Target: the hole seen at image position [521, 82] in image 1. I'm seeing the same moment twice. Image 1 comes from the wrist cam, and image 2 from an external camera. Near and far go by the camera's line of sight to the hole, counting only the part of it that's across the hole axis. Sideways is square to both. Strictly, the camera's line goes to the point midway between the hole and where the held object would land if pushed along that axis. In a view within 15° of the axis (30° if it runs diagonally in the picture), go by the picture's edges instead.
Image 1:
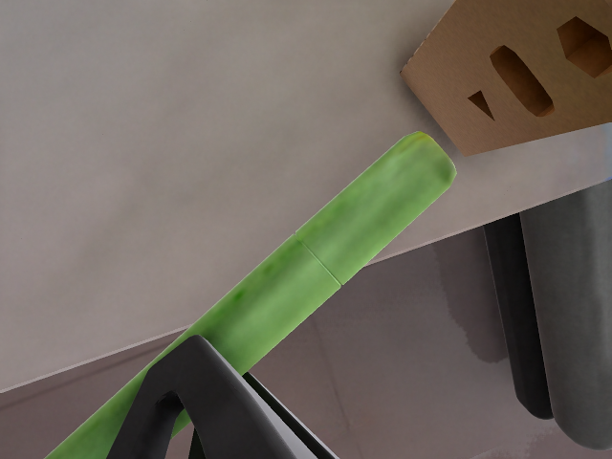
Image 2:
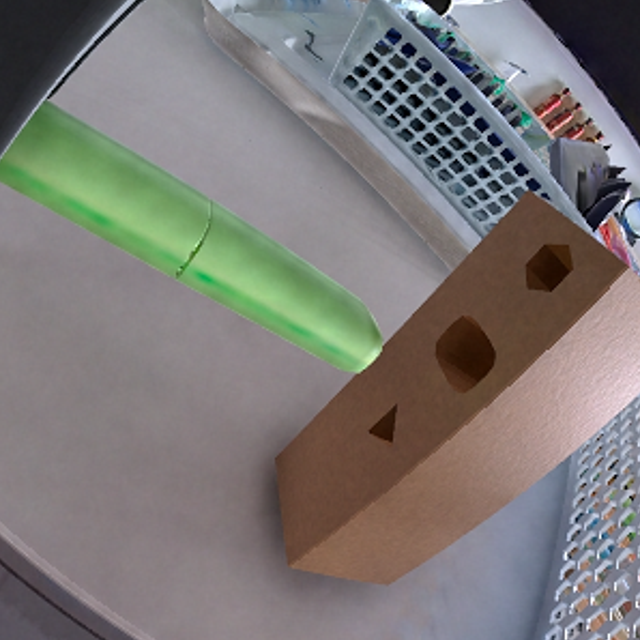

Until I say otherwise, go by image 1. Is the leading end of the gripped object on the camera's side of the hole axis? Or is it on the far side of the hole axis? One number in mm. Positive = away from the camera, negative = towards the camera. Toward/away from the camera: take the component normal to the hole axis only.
8.7
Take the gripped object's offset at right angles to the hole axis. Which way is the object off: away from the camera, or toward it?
away
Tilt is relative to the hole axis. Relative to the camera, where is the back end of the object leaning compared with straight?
Toward the camera
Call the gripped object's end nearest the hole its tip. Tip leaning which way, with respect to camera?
Away from the camera.
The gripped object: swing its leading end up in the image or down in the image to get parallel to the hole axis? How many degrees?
down, 3°
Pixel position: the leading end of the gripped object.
(438, 151)
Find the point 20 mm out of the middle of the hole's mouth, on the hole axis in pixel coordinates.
(447, 142)
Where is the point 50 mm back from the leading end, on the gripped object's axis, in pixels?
(277, 295)
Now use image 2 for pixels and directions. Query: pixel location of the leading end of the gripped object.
(364, 342)
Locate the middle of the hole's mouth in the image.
(463, 352)
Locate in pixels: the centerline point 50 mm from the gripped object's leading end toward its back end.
(121, 194)
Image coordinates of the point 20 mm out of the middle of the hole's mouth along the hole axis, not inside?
(395, 307)
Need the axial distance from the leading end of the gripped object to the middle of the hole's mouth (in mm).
20.5 mm
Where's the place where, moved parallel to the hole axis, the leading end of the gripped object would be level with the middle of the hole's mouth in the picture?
(436, 383)
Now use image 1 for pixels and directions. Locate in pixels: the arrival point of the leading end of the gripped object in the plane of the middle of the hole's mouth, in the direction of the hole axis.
(507, 94)
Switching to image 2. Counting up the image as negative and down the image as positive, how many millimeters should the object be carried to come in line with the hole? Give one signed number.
-8.5 mm
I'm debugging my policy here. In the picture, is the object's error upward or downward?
Downward
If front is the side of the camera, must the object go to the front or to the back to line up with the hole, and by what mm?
To the front, 2.1 mm.
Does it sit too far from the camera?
Yes.
